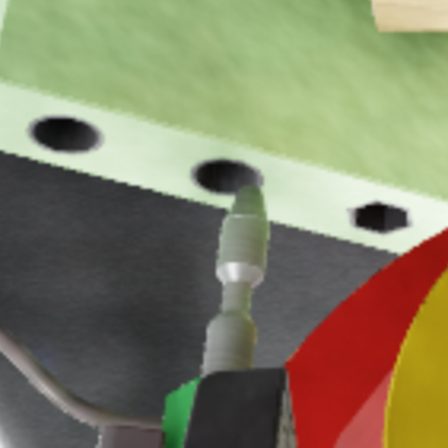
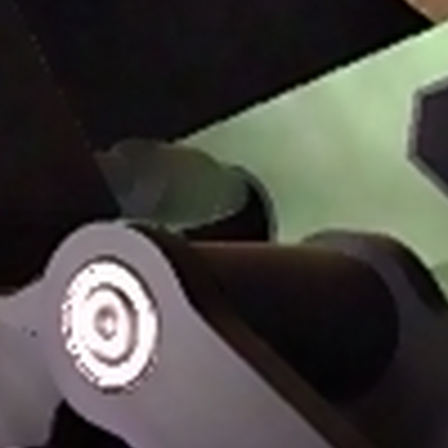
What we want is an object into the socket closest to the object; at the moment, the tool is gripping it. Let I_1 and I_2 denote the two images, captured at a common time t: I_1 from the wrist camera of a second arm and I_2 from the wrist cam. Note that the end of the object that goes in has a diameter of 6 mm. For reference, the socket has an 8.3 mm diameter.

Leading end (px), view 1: (250, 190)
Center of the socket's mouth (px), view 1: (226, 177)
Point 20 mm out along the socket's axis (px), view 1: (206, 322)
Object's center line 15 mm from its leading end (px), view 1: (236, 298)
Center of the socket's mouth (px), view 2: (225, 226)
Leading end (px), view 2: (233, 192)
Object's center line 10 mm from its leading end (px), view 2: (147, 181)
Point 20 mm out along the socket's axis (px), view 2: (46, 205)
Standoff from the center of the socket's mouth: 1.8 mm
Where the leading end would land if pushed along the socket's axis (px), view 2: (248, 194)
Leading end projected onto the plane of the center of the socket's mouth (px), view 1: (252, 177)
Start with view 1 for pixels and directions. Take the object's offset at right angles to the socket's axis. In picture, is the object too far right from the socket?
Yes
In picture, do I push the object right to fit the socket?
No
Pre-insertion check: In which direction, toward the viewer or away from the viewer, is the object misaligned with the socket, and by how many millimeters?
Toward the viewer, 0.7 mm
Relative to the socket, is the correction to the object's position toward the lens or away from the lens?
Away from the lens
